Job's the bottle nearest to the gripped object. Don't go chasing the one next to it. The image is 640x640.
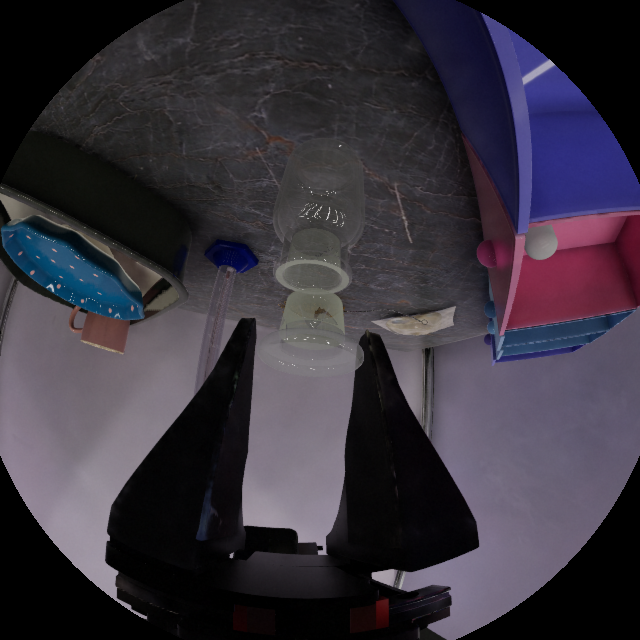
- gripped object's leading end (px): (314, 305)
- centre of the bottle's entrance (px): (311, 279)
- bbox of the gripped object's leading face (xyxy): [286, 287, 342, 319]
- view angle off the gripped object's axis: 57 degrees
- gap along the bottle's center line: 12.9 mm
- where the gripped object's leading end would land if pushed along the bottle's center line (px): (317, 276)
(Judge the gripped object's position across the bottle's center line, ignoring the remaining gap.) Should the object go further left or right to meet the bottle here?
left
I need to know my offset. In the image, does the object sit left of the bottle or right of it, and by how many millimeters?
Right of it, 2.1 mm
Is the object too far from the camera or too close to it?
Too close to the camera, by 2.8 mm.
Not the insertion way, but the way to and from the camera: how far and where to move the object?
2.8 mm farther from the camera
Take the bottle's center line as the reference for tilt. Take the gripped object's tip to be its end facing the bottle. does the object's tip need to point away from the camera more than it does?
no
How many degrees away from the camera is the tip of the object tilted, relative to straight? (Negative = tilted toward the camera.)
12°
